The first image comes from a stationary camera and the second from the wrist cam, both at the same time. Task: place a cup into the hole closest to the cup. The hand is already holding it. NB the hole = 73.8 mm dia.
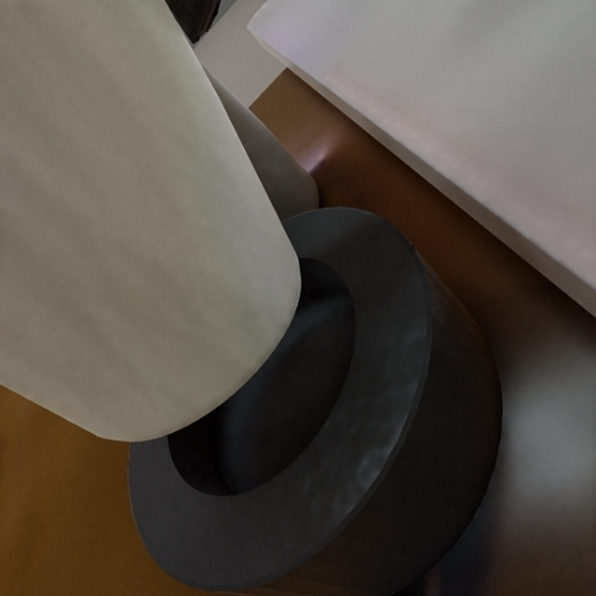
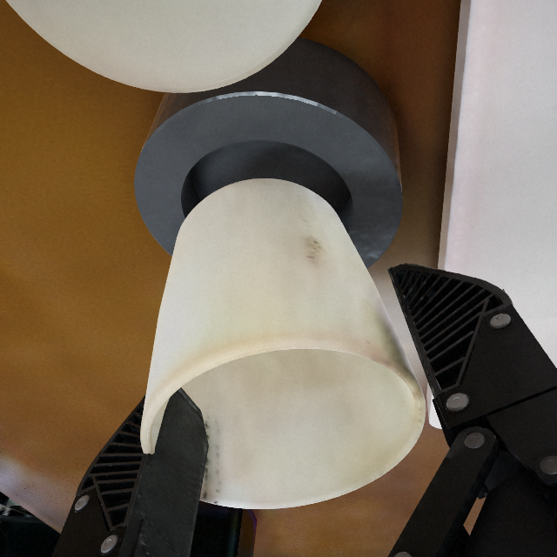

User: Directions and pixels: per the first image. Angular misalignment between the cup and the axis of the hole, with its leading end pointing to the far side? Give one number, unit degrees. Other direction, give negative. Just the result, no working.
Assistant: 0
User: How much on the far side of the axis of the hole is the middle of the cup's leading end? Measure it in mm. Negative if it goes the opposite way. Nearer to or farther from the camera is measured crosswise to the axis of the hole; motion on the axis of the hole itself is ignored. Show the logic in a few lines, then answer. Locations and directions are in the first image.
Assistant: The first image: leading end at (197, 334), hole at (250, 362)
The second image: leading end at (260, 246), hole at (266, 212)
Let g be the gap along the axis, d the offset away from the first image's camera, and s the offset downward in the first image
s ≈ 0.5 mm
In the first image it looks 16.1 mm out along the axis: 0.8 g + 0.59 d = 16.1
In the second image it looks 14.0 mm out along the axis: 0.69 g - 0.51 d + 0.52 s = 14.0
Solving: g = 20.0 mm, d = 0.1 mm
Answer: 0.1
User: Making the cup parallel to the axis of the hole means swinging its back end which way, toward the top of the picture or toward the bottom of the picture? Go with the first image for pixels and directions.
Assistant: down
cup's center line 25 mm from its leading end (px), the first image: (134, 266)
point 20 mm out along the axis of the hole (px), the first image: (198, 332)
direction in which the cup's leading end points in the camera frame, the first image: [0.48, 0.69, 0.54]
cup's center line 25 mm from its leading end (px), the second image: (265, 287)
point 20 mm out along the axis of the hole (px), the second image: (261, 245)
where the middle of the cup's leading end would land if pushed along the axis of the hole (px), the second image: (265, 212)
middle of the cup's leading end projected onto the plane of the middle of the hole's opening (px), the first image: (249, 364)
